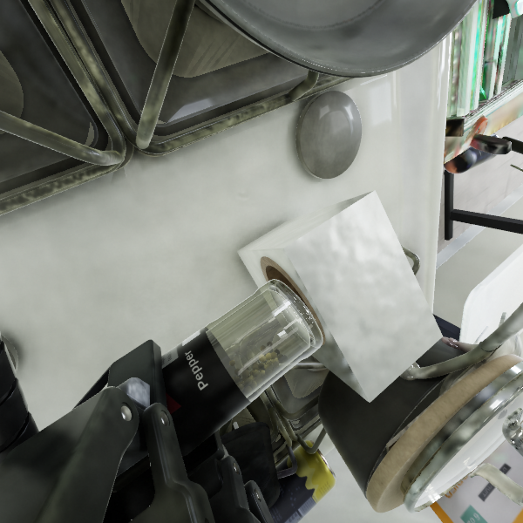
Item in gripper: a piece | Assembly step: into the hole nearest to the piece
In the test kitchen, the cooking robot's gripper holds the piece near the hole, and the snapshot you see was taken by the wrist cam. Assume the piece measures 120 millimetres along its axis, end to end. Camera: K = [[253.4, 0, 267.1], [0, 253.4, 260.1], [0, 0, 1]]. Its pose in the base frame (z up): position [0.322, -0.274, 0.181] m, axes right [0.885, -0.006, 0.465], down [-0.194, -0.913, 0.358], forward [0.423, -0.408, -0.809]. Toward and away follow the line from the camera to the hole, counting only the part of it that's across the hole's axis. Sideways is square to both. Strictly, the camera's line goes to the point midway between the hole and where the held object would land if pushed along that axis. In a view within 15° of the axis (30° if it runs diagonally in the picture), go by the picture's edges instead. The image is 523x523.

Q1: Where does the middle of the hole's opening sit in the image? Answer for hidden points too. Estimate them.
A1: [289, 300]
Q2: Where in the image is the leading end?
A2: [297, 309]
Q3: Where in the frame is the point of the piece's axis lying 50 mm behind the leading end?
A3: [218, 368]
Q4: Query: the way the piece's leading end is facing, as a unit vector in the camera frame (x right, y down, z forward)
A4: [0.81, -0.54, 0.24]
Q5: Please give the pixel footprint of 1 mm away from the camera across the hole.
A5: 0.4
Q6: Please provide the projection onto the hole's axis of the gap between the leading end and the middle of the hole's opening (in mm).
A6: 0 mm
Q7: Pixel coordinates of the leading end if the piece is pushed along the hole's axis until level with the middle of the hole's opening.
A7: [298, 309]
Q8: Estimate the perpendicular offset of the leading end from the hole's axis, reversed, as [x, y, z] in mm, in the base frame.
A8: [-0.4, 1.0, -8.4]
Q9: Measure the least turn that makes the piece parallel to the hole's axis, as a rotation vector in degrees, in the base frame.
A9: [0, -1, -1]
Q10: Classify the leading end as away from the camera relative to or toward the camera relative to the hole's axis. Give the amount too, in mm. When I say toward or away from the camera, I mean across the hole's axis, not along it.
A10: Unclear from this view: probably between 7 mm toward and 4 mm away. I'd look again from closer, or from another side.
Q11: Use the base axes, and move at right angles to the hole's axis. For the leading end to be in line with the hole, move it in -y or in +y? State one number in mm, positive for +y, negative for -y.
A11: 1
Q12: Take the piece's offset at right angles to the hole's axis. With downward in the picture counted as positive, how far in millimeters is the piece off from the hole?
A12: +7 mm
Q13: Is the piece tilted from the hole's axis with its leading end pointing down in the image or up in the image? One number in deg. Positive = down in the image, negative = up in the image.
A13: -1
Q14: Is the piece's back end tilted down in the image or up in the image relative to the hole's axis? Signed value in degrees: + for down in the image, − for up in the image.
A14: 1
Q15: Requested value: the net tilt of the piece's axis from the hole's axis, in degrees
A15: 1°
